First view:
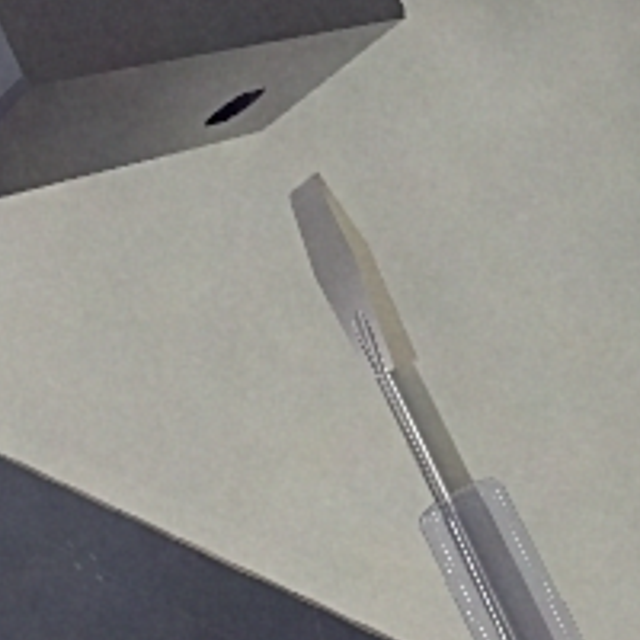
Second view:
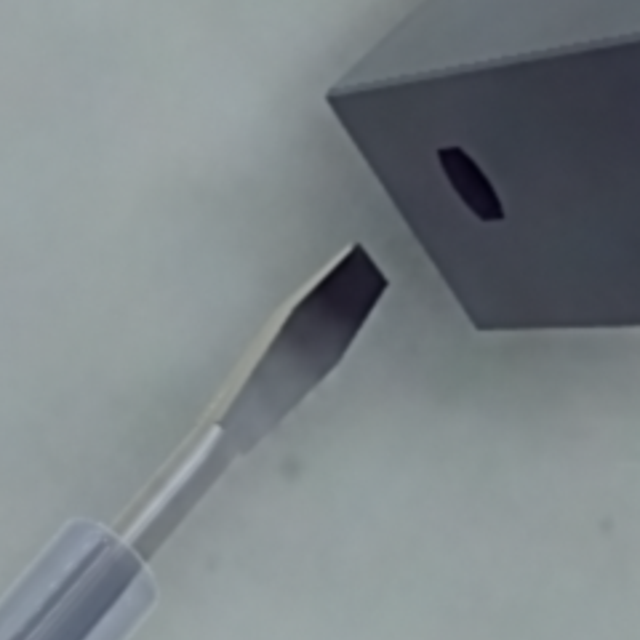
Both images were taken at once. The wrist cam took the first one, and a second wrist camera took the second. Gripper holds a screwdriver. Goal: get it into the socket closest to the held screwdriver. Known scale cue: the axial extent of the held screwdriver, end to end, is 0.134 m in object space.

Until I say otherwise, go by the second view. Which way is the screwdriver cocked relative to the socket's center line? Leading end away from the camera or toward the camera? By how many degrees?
away, 2°

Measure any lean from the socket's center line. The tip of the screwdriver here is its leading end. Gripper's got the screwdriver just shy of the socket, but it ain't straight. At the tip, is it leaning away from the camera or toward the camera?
Away

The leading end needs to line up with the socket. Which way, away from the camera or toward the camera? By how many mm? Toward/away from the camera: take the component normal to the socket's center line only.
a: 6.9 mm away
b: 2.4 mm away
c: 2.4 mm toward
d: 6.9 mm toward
c

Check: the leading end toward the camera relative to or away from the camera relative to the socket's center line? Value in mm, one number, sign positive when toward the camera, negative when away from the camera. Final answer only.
-2.4

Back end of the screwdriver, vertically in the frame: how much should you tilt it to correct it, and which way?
4°, up

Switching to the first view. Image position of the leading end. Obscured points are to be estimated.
[303, 184]

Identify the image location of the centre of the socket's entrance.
[234, 107]

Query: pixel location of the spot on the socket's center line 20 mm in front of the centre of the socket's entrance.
[367, 376]

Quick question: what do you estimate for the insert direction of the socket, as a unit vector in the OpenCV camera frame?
[-0.45, -0.88, 0.17]

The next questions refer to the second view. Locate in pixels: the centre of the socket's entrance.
[470, 184]

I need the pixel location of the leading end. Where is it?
[370, 262]

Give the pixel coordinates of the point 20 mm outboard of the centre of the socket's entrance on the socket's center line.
[231, 420]

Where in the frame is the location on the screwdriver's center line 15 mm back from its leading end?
[208, 452]

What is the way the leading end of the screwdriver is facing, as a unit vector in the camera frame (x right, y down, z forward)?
[0.60, -0.72, 0.35]

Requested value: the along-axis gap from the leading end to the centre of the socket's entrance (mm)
6.5 mm

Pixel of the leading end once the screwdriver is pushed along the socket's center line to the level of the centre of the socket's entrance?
[445, 189]

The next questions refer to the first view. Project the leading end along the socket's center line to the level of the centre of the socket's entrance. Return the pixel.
[261, 100]
